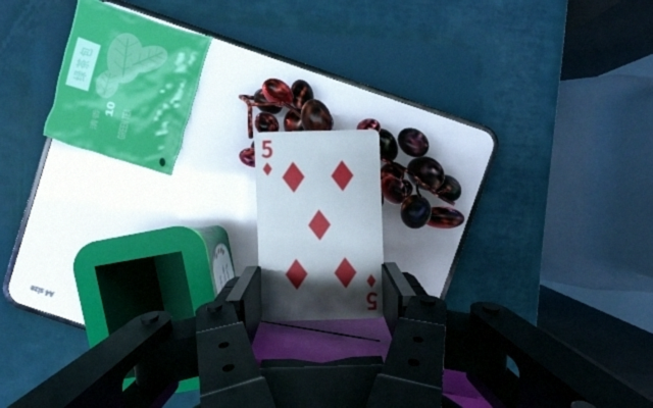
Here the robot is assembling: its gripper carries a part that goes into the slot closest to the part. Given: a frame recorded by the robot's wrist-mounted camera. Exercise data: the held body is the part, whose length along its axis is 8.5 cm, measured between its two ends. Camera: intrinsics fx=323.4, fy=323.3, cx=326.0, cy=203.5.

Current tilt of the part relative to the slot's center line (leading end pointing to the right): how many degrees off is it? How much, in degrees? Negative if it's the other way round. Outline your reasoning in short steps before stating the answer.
Leading end at (322, 319)
50 mm back along its center line: (319, 208)
If it were straight, that would be at (341, 210)
The difference has a component of 22.6 px to the left
At about 2.24 px/mm, that's 22.6 / 2.24 = 10.1 mm
Its tail end leans asin(10.1 / 50) = 12° that way, so its leading end points to the right
So: 12
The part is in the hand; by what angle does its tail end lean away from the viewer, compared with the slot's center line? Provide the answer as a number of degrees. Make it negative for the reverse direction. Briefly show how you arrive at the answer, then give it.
If it were straight, the part would be seen about 68° from end-on
It's seen about 70° from end-on
Its tail end leans 70 - 68 = 2° away from the viewer, so its leading end points toward the viewer
So: 2
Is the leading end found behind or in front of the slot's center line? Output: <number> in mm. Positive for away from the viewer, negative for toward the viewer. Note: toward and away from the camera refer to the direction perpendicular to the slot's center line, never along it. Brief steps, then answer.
Leading end at (322, 319), slot at (320, 330)
Gap along the axis ≈ 8.2 mm
Pushed straight in, it lands at (319, 337)
Its miss has a component of 6.5 px toward the viewer
Scale that way ≈ 0.96 px/mm
Offset = 6.5 / 0.96 = 6.8 mm
So: -6.8
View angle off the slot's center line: 66°
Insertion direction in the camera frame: [-0.17, 0.98, 0.05]
